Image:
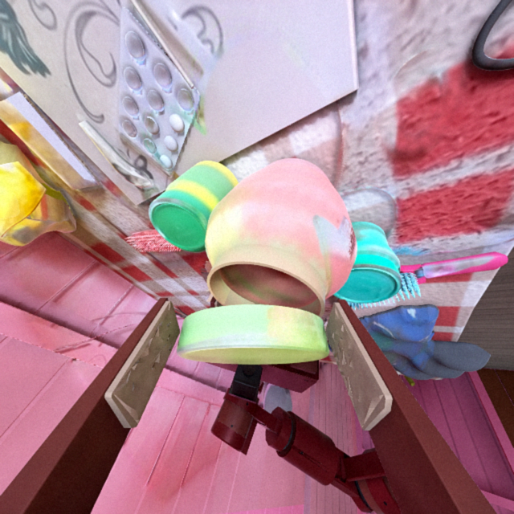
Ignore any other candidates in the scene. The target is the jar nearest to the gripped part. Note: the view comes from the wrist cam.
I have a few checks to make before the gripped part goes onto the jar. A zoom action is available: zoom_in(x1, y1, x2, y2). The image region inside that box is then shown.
zoom_in(140, 220, 390, 470)
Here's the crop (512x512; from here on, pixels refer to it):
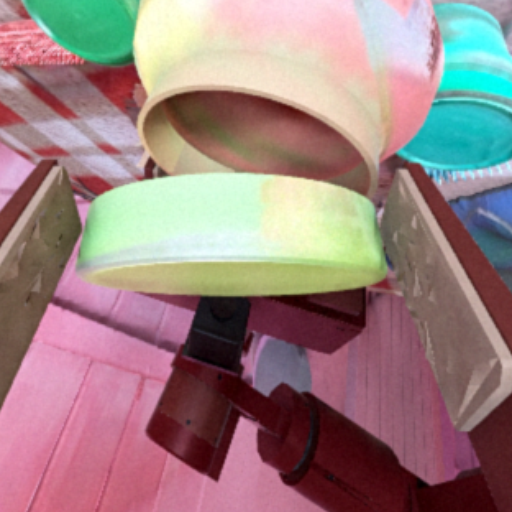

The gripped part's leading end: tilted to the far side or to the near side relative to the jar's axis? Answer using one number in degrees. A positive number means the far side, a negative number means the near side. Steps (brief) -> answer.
Leading end at (232, 222)
10 mm back along its center line: (232, 258)
If it were straight, that would be at (223, 256)
The difference has a component of 0.8 px to the far side
At about 0.93 px/mm, that's 0.8 / 0.93 = 0.9 mm
Its tail end leans asin(0.9 / 10) = 5° that way, so its leading end points to the near side
Answer: -5

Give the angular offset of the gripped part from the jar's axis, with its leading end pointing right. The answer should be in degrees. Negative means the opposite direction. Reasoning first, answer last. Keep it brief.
Leading end at (232, 222)
10 mm back along its center line: (232, 258)
If it were straight, that would be at (223, 256)
The difference has a component of 9.3 px right
At about 3.46 px/mm, that's 9.3 / 3.46 = 2.7 mm
Its tail end leans asin(2.7 / 10) = 16° that way, so its leading end points left
Answer: -16

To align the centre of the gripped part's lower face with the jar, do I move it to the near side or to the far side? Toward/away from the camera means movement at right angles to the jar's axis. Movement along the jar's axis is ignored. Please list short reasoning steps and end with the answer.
Leading end at (232, 222), jar at (249, 166)
Gap along the axis ≈ 16.9 mm
Pushed straight on, it lands at (246, 173)
Its miss has a component of 8.0 px to the far side
Scale that way ≈ 1.39 px/mm
Offset = 8.0 / 1.39 = 5.8 mm
Answer: near side

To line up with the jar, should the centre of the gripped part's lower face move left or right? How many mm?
0.4 mm right

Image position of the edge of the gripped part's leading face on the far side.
(223, 248)
